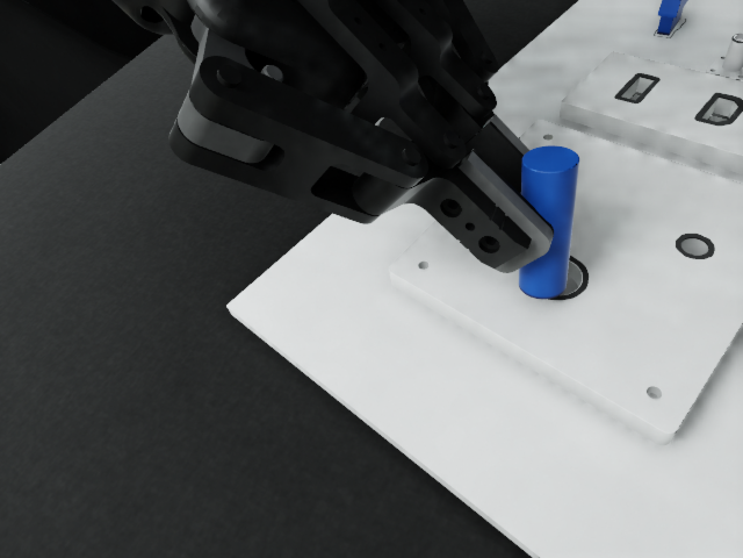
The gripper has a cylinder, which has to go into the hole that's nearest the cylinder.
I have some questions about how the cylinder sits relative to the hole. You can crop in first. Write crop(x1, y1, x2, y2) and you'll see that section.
crop(440, 130, 670, 360)
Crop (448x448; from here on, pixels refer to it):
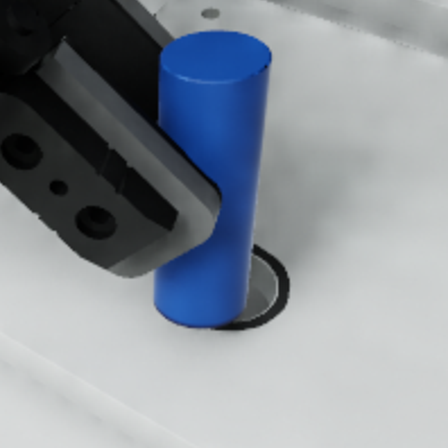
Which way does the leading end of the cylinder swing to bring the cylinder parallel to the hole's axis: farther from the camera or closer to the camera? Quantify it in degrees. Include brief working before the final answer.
Leading end at (199, 300)
30 mm back along its center line: (208, 161)
If it were straight, that would be at (211, 183)
The difference has a component of 24.0 px farther from the camera
At about 4.49 px/mm, that's 24.0 / 4.49 = 5.3 mm
Its back end leans asin(5.3 / 30) = 10° that way, so its leading end points closer to the camera
Answer: Farther, 10 degrees
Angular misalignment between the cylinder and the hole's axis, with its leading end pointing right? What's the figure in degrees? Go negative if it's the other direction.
2
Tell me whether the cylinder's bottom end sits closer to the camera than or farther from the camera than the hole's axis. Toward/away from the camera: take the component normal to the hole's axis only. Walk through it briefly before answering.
Leading end at (199, 300), hole at (228, 284)
Gap along the axis ≈ 3.4 mm
Pushed straight in, it lands at (197, 312)
Its miss has a component of 31.4 px closer to the camera
Scale that way ≈ 4.28 px/mm
Offset = 31.4 / 4.28 = 7.3 mm
Answer: Closer
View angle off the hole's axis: 39 degrees
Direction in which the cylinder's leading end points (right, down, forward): [0.15, 0.76, 0.64]
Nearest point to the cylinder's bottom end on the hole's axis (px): (229, 272)
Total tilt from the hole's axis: 10 degrees
